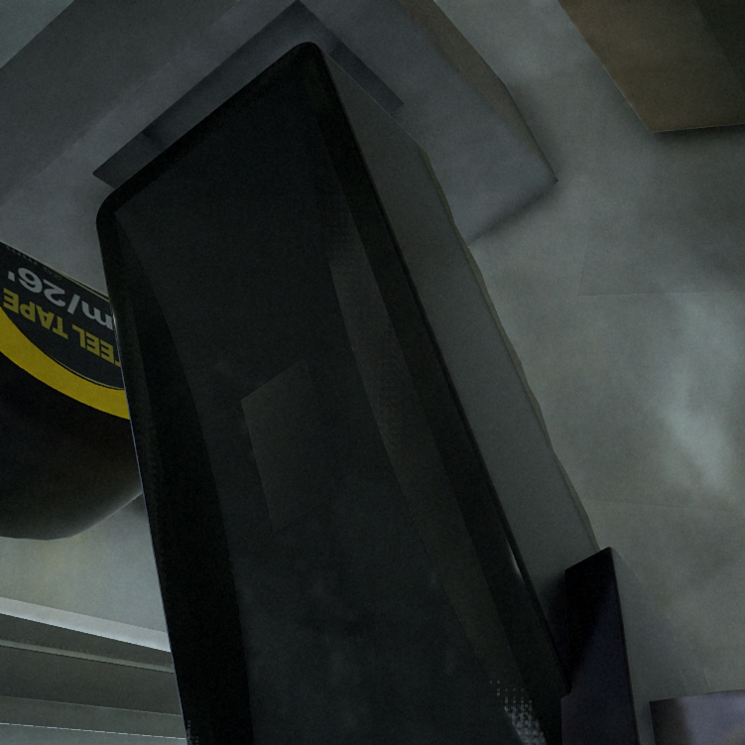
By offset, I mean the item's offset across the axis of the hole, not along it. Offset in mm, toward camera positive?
5 mm

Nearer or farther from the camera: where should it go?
farther

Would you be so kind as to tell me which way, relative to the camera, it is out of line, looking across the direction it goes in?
Toward the camera
